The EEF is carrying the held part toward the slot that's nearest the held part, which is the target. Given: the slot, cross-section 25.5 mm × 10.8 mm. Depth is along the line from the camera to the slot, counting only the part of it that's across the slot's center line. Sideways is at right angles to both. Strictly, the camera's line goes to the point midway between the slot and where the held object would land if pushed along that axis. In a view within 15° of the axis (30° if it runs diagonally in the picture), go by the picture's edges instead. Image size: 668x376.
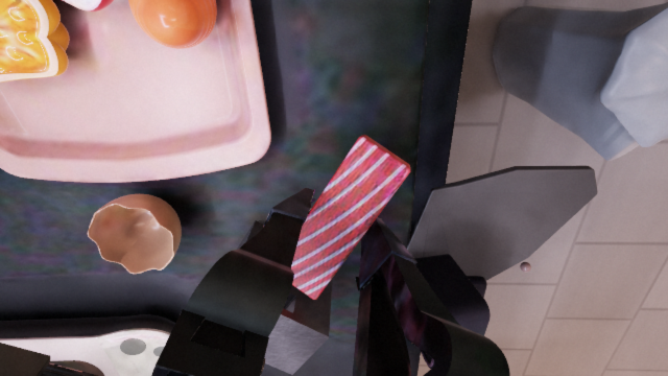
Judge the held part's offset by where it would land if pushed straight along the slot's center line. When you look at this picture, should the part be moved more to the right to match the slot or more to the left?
left

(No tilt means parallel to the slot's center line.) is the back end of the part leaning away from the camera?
yes

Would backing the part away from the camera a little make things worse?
Yes

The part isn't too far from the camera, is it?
Yes, it is.

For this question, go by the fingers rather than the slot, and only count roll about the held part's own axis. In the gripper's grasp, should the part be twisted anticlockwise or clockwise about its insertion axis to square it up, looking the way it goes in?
Anticlockwise

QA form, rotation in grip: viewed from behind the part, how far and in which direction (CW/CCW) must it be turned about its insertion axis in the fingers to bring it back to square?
18.5° CCW

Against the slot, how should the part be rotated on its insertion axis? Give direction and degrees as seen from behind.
Anticlockwise 15.5°
